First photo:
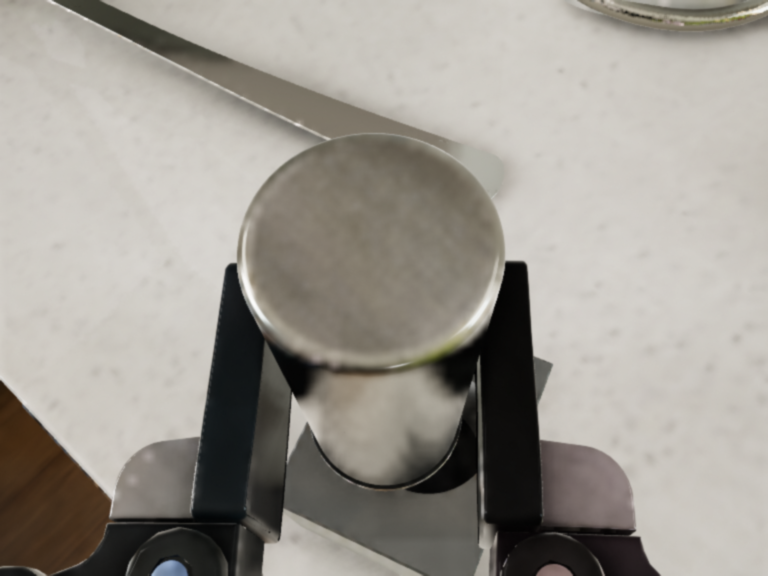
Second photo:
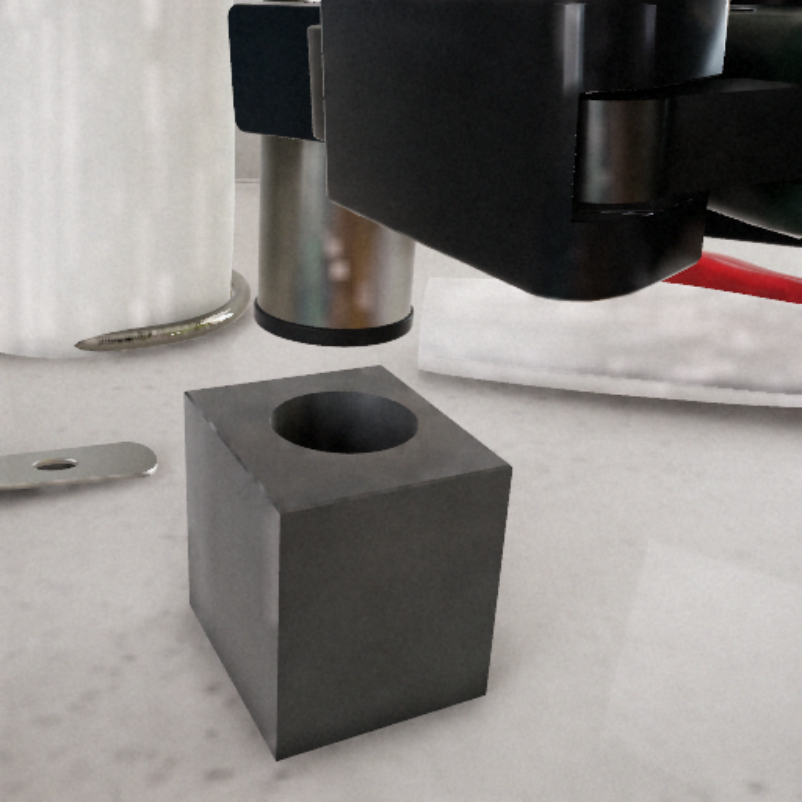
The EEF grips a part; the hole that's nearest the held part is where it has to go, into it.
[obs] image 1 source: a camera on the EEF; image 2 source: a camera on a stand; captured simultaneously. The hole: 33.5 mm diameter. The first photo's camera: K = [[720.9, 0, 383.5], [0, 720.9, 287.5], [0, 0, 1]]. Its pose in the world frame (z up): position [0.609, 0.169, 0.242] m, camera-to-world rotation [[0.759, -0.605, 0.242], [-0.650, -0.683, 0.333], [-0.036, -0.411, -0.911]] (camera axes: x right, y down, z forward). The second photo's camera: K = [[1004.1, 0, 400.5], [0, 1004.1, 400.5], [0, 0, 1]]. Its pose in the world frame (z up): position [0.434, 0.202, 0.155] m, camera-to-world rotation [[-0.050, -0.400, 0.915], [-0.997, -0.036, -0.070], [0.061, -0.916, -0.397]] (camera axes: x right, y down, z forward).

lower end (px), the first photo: (385, 414)
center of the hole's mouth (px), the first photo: (427, 425)
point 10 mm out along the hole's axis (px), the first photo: (427, 416)
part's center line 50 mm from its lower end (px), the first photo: (378, 335)
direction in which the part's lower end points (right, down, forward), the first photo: [0.02, 0.41, 0.91]
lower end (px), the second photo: (333, 320)
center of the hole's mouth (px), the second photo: (344, 420)
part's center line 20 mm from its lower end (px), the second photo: (338, 224)
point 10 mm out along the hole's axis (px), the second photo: (346, 379)
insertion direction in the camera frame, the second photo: [-0.06, 0.92, 0.40]
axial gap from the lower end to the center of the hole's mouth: 27.1 mm
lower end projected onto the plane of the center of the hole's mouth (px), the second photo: (329, 438)
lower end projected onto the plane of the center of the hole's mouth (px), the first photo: (389, 441)

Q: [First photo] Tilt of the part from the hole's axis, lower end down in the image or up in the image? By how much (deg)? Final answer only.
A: up, 0.4 deg

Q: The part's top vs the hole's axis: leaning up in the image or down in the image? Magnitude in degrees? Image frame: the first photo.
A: down, 0.4 deg

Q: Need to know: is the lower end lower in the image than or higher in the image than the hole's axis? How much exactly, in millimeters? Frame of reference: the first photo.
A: lower, 3.9 mm

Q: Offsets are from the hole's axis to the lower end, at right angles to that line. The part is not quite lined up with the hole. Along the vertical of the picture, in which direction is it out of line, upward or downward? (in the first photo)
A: Downward

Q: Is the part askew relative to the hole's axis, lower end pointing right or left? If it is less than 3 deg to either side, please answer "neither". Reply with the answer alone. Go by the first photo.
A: neither
